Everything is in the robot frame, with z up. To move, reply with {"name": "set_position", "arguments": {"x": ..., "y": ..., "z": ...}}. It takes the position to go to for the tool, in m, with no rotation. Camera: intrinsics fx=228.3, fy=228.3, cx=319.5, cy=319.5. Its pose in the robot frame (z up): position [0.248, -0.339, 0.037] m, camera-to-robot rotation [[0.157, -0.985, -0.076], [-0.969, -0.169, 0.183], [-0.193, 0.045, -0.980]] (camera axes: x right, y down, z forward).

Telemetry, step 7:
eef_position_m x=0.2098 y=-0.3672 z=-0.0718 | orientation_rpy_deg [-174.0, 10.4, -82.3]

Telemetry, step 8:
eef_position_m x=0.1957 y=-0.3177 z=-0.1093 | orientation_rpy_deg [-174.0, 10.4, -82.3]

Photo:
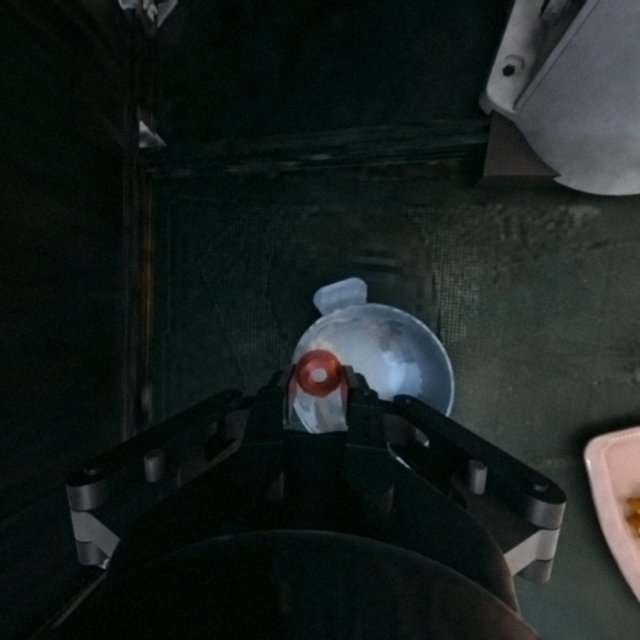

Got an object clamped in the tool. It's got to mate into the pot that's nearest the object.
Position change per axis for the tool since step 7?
x=-0.0141 y=0.0495 z=-0.0375
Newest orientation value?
[-174.0, 10.4, -82.3]
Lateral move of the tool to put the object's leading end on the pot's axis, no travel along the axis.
{"name": "set_position", "arguments": {"x": 0.1922, "y": -0.3511, "z": -0.1093}}
